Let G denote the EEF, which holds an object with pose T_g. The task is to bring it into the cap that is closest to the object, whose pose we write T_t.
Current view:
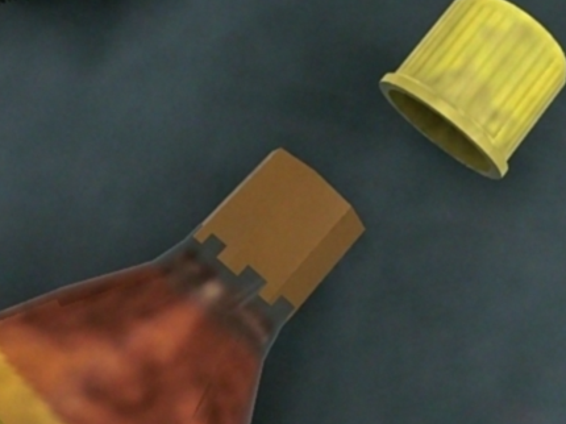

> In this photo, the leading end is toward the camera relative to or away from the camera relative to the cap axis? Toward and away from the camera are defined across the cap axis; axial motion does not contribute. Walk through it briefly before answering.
Leading end at (317,189), cap at (438,131)
Gap along the axis ≈ 25.7 mm
Pushed straight in, it lands at (392,98)
Its miss has a component of 3.3 px away from the camera
Scale that way ≈ 0.81 px/mm
Offset = 3.3 / 0.81 = 4.1 mm
=> away
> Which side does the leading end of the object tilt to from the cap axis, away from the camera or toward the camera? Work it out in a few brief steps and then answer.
If it were straight, the object would be seen about 91° from end-on
It's seen about 80° from end-on
Its back end leans 91 - 80 = 11° toward the camera, so its leading end points away from the camera
=> away
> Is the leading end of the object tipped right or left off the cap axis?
right
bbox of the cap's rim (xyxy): [388, 89, 491, 172]
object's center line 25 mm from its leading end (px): (232,282)
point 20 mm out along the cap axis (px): (380,205)
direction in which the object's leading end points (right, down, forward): [0.62, -0.70, 0.36]
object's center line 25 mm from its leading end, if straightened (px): (240,284)
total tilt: 12°
